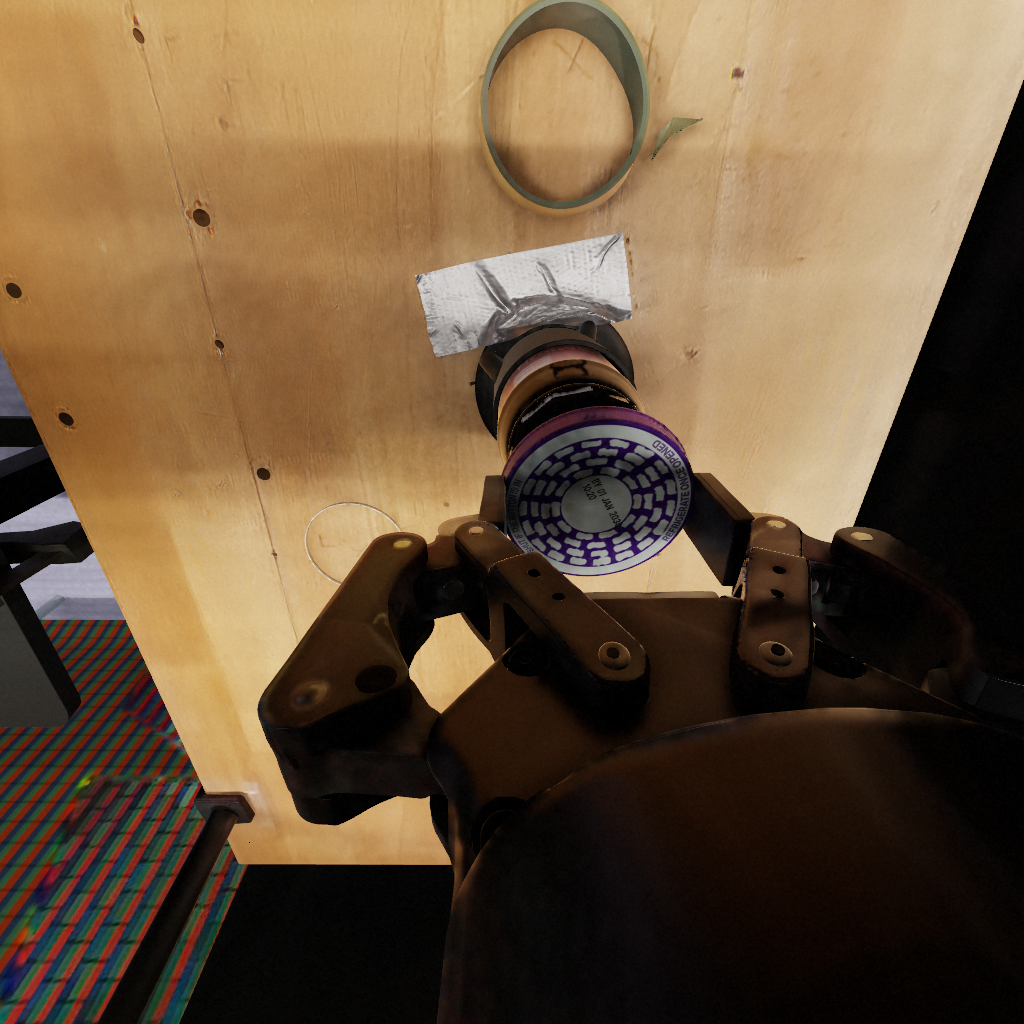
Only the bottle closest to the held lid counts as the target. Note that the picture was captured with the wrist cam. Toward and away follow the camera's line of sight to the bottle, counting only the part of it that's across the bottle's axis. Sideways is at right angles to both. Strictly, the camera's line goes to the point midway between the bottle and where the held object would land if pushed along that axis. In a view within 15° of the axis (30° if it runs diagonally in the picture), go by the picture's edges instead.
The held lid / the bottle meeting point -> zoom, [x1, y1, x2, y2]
[410, 280, 710, 580]
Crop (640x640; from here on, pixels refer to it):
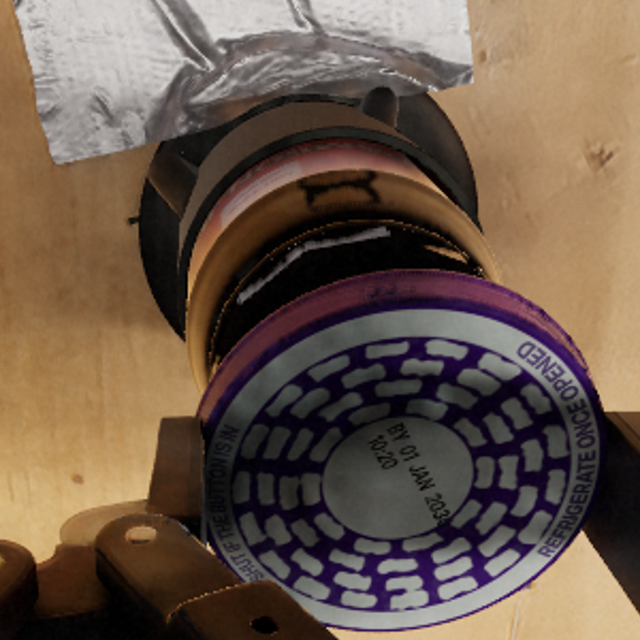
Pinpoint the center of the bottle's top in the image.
[366, 390]
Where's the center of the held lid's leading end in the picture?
[391, 455]
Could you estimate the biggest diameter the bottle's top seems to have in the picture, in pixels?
309 px
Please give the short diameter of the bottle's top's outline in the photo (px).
279 px
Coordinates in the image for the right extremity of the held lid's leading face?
[595, 390]
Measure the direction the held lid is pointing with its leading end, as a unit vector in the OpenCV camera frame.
[-0.01, -0.60, 0.80]
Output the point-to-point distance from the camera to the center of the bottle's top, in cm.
20.4 cm
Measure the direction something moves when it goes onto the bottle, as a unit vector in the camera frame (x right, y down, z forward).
[0.00, -0.46, 0.89]
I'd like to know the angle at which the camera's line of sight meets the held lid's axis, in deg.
36 degrees
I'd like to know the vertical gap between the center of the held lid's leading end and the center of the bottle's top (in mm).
33 mm
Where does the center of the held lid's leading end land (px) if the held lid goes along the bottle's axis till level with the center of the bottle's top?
[365, 383]
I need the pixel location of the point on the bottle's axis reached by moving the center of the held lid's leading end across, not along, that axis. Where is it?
[392, 463]
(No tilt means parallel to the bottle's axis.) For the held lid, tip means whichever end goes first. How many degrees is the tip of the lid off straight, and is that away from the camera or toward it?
9°, toward the camera
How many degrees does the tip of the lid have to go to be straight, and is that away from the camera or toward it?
9°, away from the camera
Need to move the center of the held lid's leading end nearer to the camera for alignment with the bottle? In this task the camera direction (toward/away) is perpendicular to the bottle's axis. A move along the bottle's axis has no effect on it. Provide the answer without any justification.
No
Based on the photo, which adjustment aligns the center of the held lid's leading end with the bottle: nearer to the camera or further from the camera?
Further
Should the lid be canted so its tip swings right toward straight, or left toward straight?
Left
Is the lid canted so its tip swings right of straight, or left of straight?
Right
